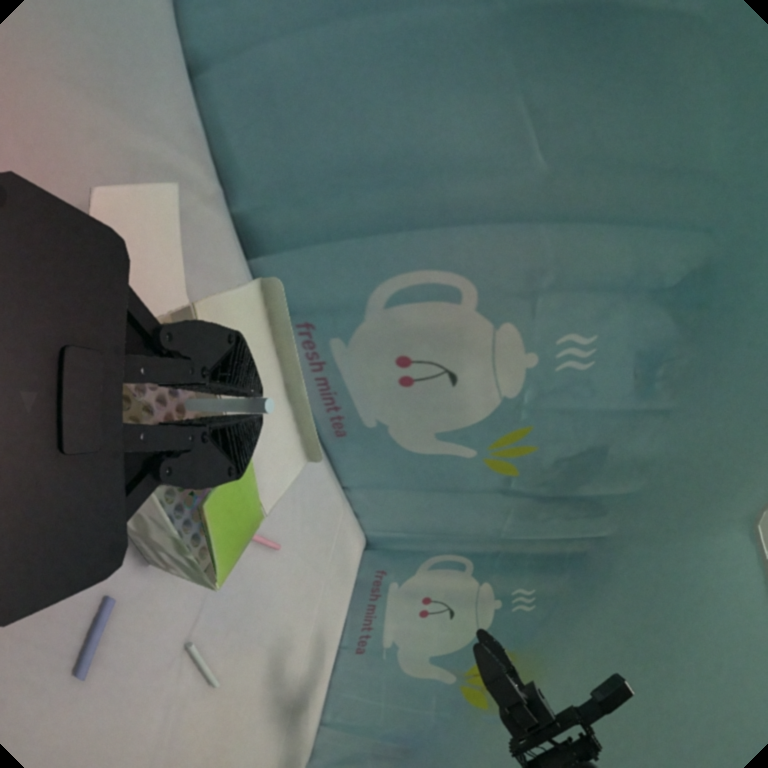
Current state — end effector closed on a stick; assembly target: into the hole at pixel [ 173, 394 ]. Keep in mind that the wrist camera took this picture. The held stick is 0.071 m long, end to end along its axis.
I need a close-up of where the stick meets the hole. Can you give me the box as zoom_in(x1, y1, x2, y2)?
zoom_in(130, 370, 230, 470)
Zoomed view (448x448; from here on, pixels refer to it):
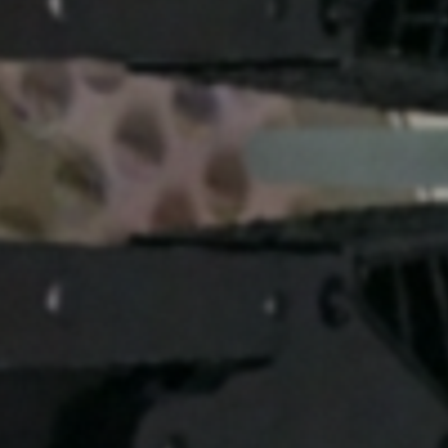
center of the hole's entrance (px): (193, 111)
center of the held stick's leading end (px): (262, 155)
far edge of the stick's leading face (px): (281, 155)
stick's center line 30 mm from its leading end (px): (397, 157)
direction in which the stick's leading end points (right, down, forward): [-0.94, 0.03, 0.34]
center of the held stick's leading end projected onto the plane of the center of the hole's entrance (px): (251, 155)

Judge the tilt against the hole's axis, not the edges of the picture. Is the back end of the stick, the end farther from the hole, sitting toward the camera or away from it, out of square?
Toward the camera

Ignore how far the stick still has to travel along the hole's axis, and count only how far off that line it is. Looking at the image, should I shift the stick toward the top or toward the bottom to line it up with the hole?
Shift it toward the top of the image.

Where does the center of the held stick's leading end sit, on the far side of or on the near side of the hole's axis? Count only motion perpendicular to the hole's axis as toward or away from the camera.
far side
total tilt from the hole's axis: 4.8°
